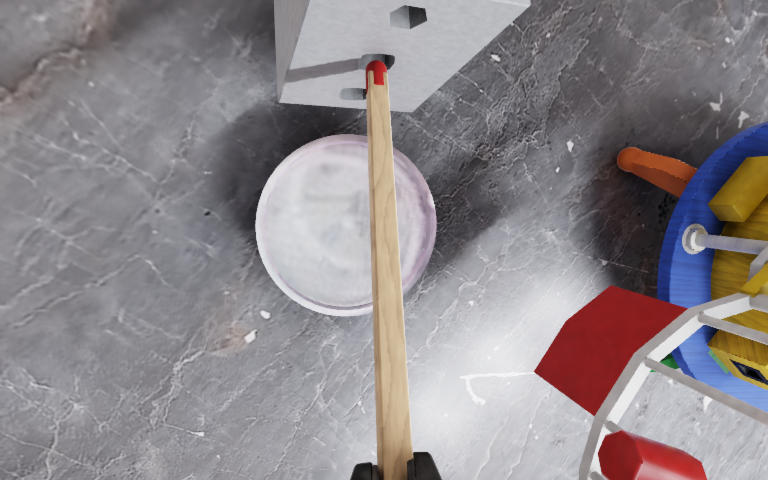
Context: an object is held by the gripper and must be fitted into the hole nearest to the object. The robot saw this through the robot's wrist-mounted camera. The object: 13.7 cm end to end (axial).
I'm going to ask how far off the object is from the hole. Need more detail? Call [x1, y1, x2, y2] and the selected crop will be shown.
[290, 0, 440, 150]
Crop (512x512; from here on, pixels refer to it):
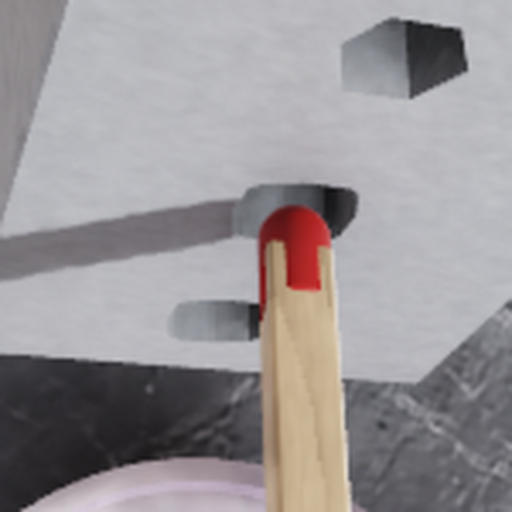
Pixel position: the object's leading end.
(293, 219)
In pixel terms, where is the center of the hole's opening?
(294, 213)
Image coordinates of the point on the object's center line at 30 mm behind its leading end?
(303, 445)
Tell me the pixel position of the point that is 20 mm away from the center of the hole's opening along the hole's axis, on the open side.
(305, 408)
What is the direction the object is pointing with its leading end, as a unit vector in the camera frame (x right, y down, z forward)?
[-0.04, -0.87, 0.50]
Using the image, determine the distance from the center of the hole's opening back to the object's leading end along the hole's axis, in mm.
1.5 mm
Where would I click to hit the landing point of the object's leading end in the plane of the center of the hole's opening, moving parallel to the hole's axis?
(292, 204)
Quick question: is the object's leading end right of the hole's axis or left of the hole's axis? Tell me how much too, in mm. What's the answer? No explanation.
left, 0.2 mm
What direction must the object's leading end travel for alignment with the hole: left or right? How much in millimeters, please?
right, 0.2 mm
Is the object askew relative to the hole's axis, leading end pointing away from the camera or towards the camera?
away
